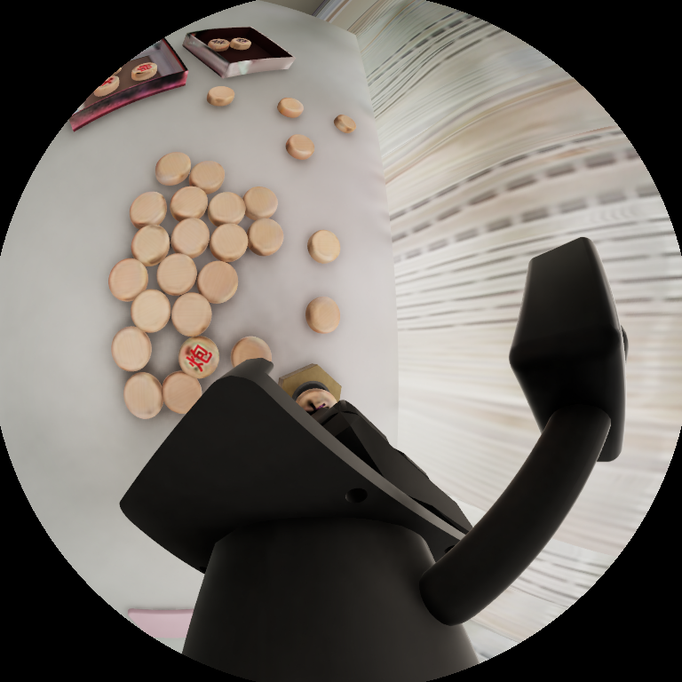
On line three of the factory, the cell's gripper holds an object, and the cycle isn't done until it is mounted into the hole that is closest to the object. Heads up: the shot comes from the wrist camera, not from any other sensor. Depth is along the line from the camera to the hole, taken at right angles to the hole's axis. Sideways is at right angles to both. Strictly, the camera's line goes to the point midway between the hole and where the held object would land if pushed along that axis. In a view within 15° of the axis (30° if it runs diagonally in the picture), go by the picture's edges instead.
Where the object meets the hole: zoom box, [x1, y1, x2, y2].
[250, 350, 360, 460]
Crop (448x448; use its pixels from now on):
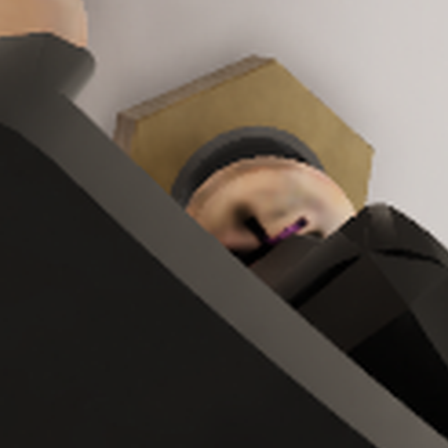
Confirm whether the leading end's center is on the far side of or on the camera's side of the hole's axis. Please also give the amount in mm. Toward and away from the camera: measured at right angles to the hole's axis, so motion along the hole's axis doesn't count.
Camera's side, 6.8 mm
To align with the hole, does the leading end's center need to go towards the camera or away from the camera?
Away
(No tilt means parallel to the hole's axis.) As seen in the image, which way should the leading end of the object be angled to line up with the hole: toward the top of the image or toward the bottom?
bottom
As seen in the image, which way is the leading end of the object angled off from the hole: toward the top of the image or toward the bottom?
top
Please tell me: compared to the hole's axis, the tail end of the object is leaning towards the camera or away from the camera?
Towards
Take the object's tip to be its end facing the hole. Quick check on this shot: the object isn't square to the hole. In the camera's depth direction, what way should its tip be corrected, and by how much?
Toward the camera, 16°
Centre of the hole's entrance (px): (252, 213)
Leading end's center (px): (263, 235)
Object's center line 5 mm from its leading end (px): (270, 243)
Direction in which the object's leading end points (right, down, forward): [-0.29, 0.03, 0.96]
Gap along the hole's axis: 17.8 mm
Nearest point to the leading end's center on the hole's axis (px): (303, 236)
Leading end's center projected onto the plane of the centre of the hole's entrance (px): (215, 212)
